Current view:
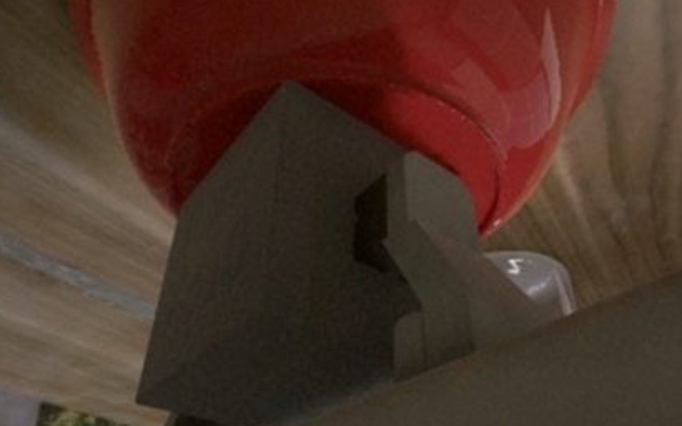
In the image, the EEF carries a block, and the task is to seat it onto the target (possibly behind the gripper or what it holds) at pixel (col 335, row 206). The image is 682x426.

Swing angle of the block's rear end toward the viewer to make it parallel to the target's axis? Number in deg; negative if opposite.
-3
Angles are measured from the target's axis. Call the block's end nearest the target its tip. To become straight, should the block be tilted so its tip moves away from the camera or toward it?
It should be tilted so its tip moves toward the camera.
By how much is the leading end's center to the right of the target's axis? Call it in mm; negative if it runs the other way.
-4.5
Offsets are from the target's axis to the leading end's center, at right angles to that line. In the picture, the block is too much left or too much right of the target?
Too much left
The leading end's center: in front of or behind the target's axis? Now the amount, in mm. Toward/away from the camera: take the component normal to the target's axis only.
7.7 mm in front
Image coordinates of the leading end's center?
[318, 195]
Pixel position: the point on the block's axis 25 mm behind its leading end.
[315, 278]
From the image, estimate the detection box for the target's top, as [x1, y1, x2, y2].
[207, 113, 463, 268]
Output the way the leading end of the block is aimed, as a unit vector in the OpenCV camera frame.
[0.01, -0.82, 0.57]
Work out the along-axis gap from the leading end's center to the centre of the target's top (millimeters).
2.5
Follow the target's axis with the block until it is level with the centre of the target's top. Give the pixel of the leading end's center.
[319, 188]
